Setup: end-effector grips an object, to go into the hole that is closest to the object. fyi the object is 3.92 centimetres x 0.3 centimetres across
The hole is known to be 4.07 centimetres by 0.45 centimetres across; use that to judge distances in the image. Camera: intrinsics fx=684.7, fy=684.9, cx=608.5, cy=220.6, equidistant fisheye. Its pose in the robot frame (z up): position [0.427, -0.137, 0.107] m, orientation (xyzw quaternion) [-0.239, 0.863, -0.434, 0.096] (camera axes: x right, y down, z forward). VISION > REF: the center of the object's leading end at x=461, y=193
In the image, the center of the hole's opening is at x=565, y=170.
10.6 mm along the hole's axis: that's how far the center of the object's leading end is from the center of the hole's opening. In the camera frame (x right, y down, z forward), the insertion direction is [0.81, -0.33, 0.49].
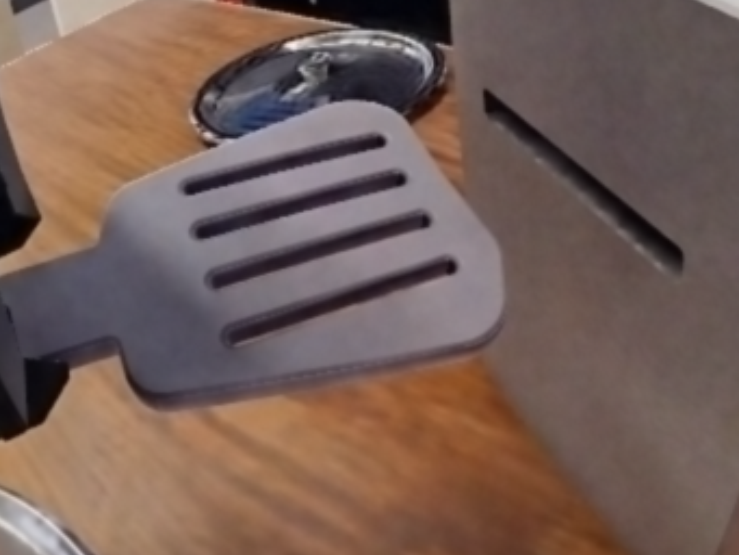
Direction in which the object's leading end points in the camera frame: [0.79, -0.26, 0.55]
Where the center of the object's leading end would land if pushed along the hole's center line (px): x=540, y=166
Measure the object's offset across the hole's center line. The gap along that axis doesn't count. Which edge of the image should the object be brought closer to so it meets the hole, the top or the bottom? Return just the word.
bottom
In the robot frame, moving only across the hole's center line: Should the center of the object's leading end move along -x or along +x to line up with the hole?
-x
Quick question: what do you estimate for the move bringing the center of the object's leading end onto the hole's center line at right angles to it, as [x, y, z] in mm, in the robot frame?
[-5.0, 2.3, 2.4]
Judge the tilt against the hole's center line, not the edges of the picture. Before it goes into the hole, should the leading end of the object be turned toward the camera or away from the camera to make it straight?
toward
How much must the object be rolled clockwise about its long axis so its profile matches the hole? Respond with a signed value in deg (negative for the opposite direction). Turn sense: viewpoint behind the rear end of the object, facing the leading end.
-13
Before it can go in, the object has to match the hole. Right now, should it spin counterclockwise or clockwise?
counterclockwise
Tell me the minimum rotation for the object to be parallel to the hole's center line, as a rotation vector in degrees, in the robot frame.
[-5, 2, -1]
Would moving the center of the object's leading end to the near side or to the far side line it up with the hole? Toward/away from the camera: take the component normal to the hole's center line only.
Near side
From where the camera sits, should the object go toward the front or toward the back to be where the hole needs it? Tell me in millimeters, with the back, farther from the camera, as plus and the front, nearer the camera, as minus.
-5.9 mm
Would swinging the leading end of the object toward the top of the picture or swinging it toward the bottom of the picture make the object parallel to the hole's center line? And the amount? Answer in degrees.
Up, 4 deg
